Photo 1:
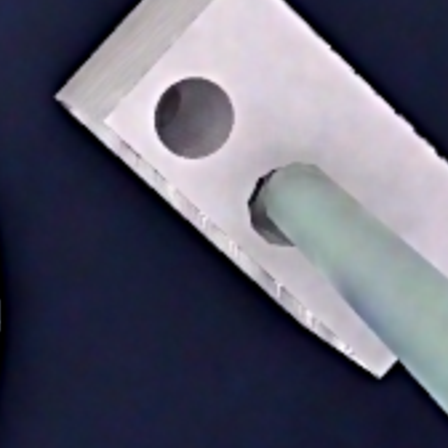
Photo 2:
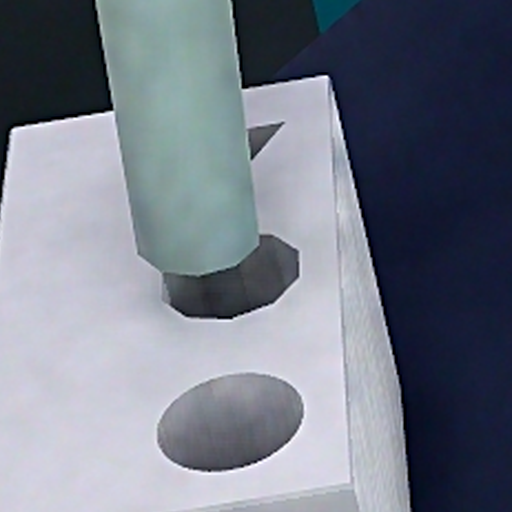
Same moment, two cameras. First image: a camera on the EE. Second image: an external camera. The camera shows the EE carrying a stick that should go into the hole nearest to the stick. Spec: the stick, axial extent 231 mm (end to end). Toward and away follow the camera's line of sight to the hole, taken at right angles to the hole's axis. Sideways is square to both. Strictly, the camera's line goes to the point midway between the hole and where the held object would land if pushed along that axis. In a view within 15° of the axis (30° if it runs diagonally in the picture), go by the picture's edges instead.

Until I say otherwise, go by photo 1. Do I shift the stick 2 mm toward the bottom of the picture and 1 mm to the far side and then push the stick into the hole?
No. Swing the stick's rear end 6° toward the top of the picture and 2° to the far side, pivoting on its leading end. Then make that move, and slide it straight in.
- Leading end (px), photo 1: (298, 196)
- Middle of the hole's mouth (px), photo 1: (287, 206)
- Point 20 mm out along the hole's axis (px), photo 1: (323, 223)
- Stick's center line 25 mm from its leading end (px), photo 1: (333, 230)
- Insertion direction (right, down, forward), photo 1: [-0.21, -0.16, 0.96]
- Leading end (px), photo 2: (198, 238)
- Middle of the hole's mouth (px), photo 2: (230, 275)
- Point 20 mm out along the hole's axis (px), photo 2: (186, 117)
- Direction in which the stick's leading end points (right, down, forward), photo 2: [0.02, 0.76, 0.65]
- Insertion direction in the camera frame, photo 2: [0.13, 0.75, 0.65]
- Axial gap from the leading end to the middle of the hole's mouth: 7 mm
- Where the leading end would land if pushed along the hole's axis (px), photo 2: (213, 289)
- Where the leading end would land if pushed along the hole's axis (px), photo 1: (287, 191)
